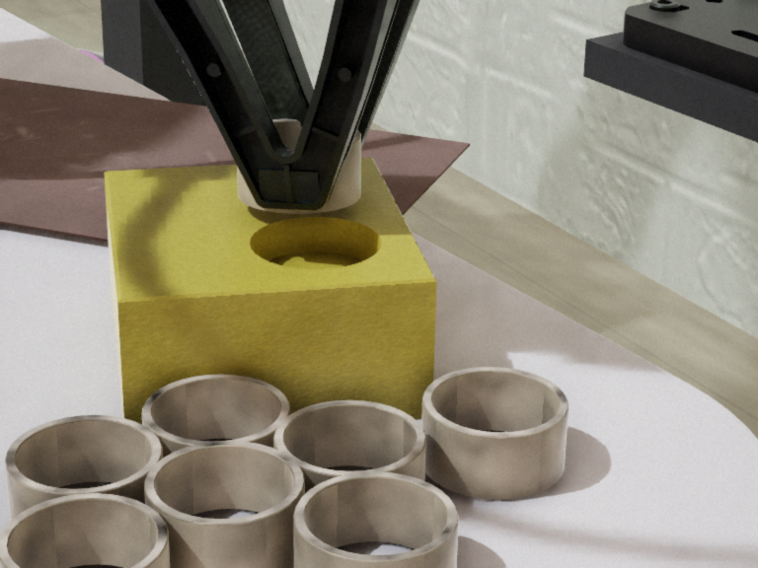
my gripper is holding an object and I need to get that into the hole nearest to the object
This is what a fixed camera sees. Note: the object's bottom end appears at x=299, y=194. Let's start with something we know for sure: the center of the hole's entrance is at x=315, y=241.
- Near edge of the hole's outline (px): x=316, y=269
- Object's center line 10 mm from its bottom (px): x=299, y=148
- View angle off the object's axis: 73°
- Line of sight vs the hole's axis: 67°
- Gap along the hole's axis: 2.9 mm
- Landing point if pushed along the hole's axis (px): x=299, y=207
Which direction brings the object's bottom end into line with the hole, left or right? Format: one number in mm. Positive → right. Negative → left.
3.3
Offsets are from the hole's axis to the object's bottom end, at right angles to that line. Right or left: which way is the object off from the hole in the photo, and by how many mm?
Left, 3.3 mm
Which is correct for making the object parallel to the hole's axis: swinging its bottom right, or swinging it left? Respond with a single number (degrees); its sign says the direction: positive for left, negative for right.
0
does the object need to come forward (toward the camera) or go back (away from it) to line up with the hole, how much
forward, 17.9 mm
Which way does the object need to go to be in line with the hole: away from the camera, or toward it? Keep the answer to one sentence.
It needs to go toward the camera.
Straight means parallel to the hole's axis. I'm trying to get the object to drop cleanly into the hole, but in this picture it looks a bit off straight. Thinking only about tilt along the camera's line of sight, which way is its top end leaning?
Away from the camera
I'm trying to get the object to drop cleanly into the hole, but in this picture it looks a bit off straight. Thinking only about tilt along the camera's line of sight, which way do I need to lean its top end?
Toward the camera
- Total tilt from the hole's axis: 4°
